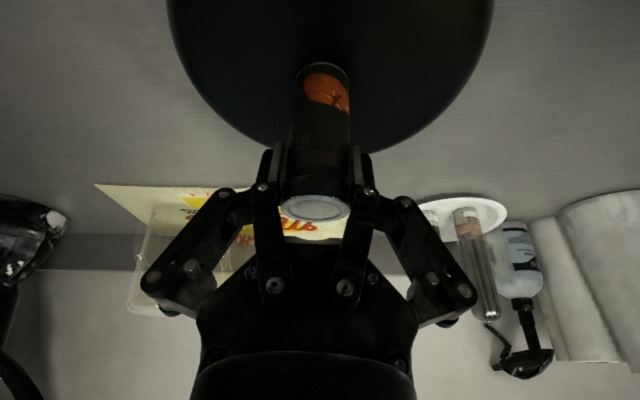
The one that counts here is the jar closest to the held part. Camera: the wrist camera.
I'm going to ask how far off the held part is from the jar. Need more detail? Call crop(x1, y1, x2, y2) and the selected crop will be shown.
crop(240, 110, 380, 250)
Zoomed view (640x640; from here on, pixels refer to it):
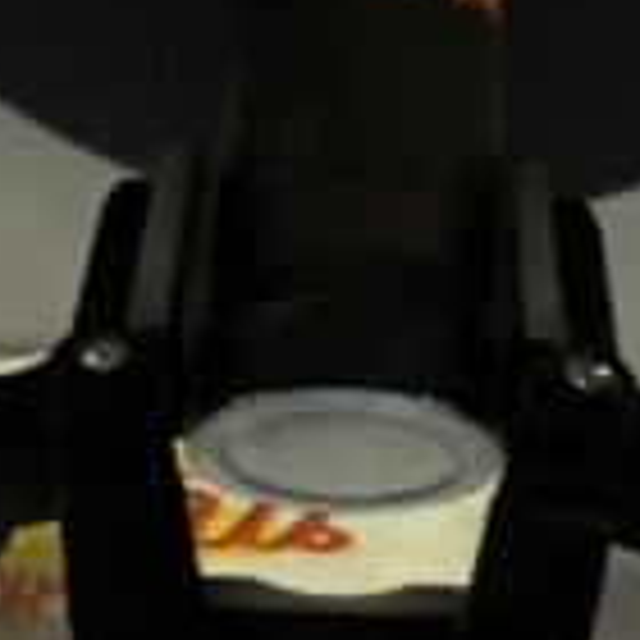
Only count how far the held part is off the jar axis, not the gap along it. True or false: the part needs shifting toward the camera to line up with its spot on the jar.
False
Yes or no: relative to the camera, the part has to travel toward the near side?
No
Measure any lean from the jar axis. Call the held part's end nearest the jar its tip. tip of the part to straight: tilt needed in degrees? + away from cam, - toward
+6°
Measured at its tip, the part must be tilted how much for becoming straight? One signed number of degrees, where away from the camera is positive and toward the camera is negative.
+6°
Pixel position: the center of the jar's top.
[353, 334]
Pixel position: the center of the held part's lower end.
[346, 369]
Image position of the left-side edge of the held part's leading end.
[190, 364]
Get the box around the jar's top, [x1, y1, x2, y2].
[203, 246, 501, 408]
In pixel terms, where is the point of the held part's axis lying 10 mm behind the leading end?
[344, 440]
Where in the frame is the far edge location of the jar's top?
[350, 408]
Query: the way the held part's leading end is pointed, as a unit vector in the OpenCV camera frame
[0.02, -0.92, 0.40]
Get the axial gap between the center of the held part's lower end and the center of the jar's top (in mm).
6.9 mm
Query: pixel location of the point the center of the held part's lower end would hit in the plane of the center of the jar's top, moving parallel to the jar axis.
[348, 325]
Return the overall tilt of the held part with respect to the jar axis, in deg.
6°
